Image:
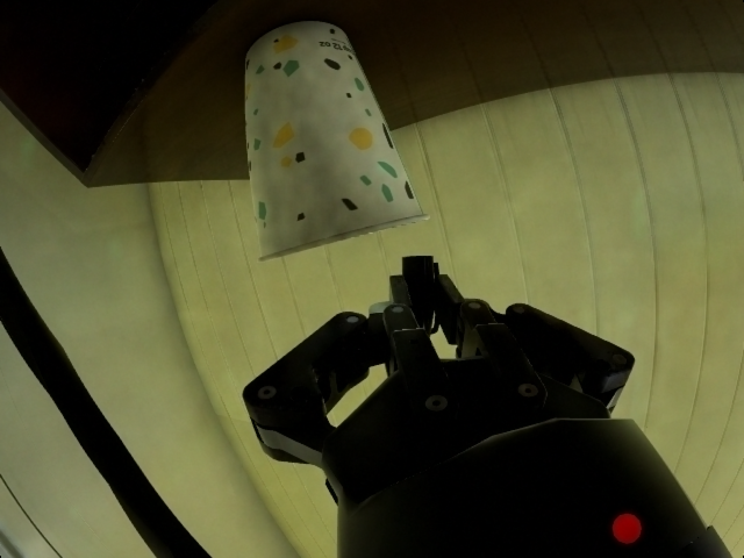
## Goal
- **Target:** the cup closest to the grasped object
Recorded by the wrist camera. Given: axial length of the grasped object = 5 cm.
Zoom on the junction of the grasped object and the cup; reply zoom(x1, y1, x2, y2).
zoom(240, 70, 660, 490)
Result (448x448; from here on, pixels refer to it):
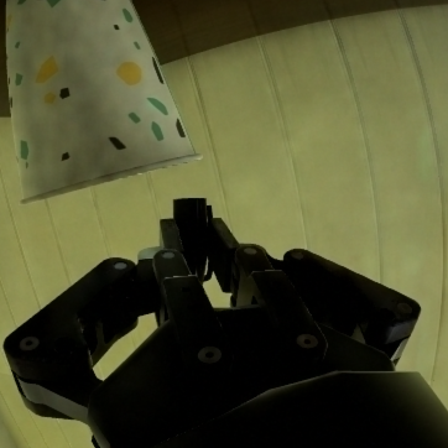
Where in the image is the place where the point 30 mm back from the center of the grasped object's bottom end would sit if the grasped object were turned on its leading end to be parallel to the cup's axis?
[201, 255]
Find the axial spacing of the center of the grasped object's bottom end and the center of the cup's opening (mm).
18.0 mm
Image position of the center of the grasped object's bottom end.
[189, 198]
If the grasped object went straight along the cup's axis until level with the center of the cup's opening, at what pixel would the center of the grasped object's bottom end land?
[181, 163]
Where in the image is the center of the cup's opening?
[109, 180]
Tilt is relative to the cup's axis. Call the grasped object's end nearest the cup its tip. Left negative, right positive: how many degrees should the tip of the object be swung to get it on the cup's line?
-11°
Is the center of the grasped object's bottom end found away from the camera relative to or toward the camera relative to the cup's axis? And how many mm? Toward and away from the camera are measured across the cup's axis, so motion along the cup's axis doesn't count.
Can't tell exactly from this view: somewhere between 1.0 mm away and 23.0 mm away. I'd look again from closer, or from another side.
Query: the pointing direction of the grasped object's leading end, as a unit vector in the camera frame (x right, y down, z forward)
[-0.04, -0.99, -0.10]
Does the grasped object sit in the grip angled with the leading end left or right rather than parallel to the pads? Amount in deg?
0°
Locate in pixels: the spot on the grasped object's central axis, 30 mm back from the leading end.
[191, 257]
